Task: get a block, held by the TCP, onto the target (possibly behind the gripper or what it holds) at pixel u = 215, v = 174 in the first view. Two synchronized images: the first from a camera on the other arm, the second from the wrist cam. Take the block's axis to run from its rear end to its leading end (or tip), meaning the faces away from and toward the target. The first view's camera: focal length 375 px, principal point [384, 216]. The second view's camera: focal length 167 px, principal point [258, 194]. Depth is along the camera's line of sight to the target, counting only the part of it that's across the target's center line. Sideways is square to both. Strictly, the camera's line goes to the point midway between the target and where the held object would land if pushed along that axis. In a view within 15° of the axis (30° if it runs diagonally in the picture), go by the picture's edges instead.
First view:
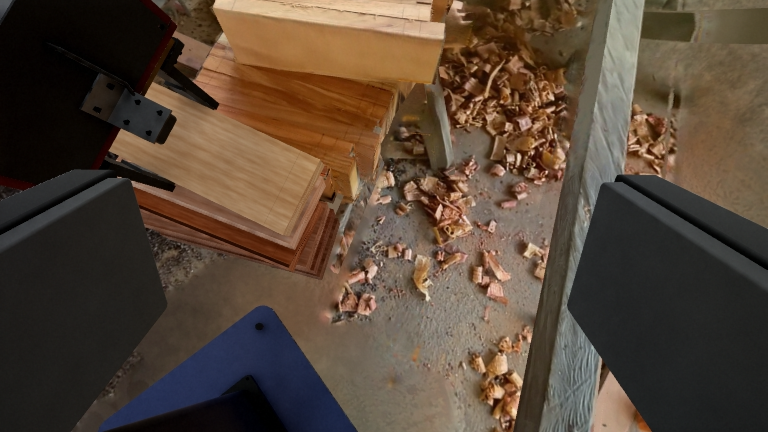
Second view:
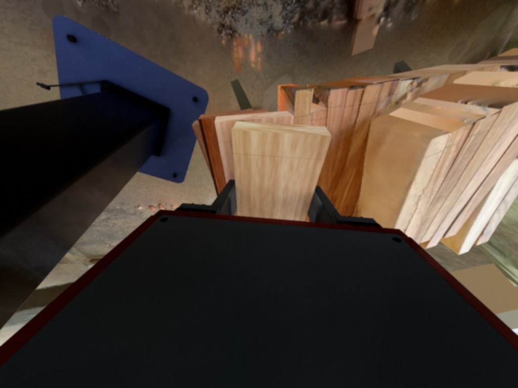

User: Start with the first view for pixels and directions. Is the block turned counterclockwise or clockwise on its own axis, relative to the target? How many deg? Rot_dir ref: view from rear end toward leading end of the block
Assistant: clockwise, 4°
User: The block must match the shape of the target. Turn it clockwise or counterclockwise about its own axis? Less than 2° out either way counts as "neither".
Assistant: counterclockwise
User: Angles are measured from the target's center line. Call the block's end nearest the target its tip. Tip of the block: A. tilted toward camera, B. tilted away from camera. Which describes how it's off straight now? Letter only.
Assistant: B
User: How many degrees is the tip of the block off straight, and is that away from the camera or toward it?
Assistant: 8°, away from the camera
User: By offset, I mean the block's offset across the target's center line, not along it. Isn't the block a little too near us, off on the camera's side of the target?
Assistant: No
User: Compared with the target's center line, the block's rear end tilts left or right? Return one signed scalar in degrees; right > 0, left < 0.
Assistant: -11
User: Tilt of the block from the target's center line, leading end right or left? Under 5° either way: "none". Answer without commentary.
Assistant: right
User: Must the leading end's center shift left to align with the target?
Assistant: yes
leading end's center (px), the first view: [215, 157]
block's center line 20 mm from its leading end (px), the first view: [204, 151]
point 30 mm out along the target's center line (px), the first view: [201, 160]
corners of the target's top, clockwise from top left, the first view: [149, 112], [323, 176], [289, 244], [106, 172]
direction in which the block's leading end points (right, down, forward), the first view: [0.03, 0.10, 0.99]
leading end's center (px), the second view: [271, 207]
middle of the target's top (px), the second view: [259, 201]
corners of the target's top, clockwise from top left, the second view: [214, 121], [294, 115], [283, 244], [239, 251]
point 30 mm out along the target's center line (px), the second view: [263, 217]
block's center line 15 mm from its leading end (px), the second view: [270, 216]
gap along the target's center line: 1.52 cm
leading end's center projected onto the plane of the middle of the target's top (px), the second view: [268, 199]
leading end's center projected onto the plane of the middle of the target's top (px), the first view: [221, 164]
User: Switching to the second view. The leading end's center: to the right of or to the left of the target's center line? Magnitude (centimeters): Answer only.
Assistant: right, 1.19 cm
